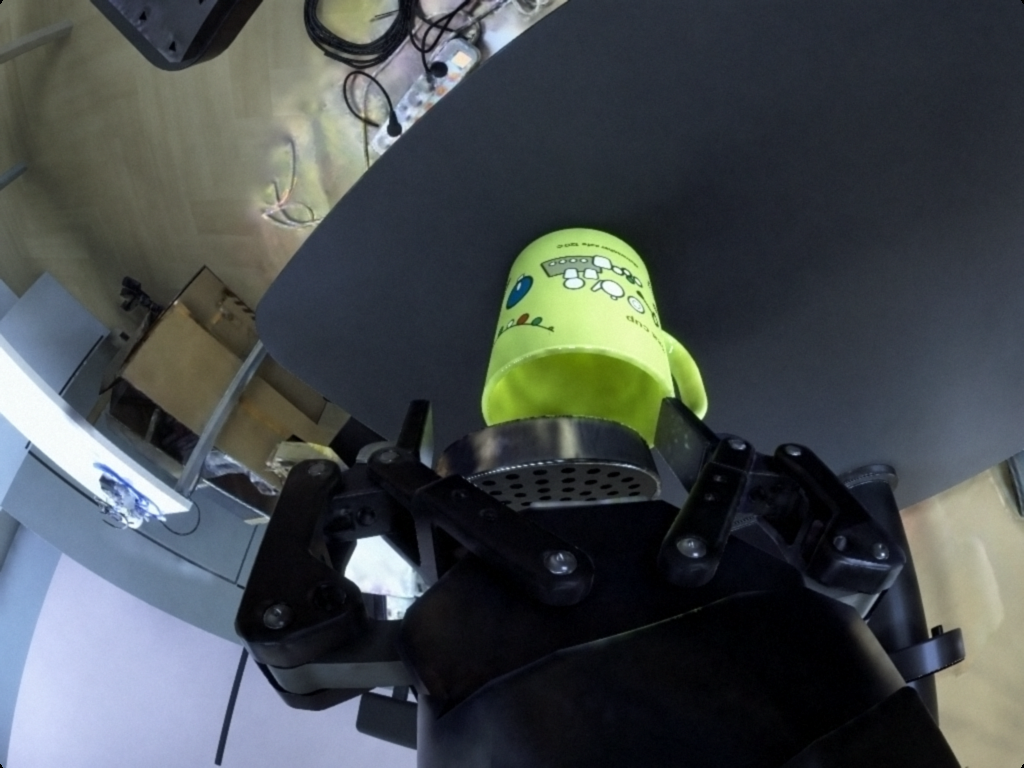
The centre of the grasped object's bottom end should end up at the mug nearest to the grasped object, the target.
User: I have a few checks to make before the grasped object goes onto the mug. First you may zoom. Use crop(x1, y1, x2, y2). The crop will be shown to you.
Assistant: crop(260, 180, 690, 610)
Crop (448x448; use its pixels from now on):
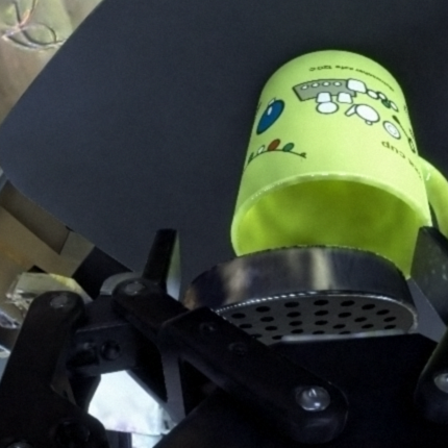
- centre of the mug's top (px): (332,248)
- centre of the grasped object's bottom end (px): (295,298)
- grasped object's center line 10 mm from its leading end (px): (297,322)
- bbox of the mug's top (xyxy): [230, 173, 434, 301]
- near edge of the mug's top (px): (338,172)
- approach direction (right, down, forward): [0.10, -0.74, 0.66]
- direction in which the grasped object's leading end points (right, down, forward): [-0.06, -0.83, 0.56]
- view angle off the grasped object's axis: 67 degrees
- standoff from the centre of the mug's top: 25.7 mm
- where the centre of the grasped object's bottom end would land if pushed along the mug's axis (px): (298,246)
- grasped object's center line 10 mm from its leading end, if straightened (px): (293,321)
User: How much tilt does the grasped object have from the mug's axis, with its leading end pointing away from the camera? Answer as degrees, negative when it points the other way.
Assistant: -8
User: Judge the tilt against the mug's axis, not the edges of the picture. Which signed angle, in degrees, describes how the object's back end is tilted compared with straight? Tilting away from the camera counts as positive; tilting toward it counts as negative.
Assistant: +8°
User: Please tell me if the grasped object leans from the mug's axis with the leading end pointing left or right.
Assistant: left
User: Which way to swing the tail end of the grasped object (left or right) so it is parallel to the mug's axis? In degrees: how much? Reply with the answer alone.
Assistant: 9 degrees left
